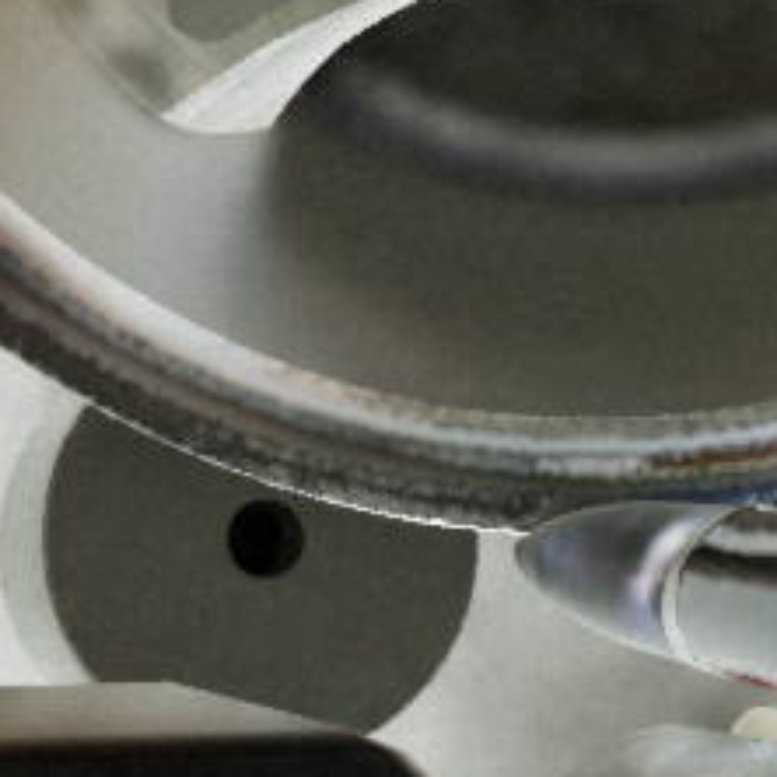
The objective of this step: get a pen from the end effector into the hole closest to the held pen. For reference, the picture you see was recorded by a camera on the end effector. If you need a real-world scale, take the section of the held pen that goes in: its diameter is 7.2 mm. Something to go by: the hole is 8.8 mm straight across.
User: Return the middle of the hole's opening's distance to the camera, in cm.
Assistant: 32.2 cm

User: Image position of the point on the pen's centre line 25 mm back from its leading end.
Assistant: [624, 570]

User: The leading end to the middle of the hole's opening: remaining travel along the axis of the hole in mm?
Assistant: Hard to tell when looking along the axis: about 71 to 105 mm. A side view would help.

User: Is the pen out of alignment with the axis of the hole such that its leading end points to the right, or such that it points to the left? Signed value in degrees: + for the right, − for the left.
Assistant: 2

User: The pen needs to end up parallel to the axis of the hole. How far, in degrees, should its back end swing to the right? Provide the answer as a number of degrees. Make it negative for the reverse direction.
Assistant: 2

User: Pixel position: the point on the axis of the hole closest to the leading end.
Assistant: [469, 513]

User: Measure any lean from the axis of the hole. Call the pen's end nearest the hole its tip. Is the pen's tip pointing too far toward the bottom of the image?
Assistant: No

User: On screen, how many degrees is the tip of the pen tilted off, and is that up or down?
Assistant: 4°, up

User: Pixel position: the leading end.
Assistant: [530, 553]

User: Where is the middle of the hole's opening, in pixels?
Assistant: [265, 538]

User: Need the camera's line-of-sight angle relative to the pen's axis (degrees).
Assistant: 17

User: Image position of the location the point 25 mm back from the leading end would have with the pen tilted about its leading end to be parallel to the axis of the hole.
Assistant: [633, 545]

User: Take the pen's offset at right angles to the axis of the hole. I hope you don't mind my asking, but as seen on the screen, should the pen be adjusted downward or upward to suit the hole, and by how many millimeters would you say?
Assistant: Upward, 3.4 mm

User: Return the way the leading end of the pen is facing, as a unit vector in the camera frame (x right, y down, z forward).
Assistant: [-0.21, 0.01, 0.98]

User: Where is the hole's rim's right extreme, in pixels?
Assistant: [304, 538]
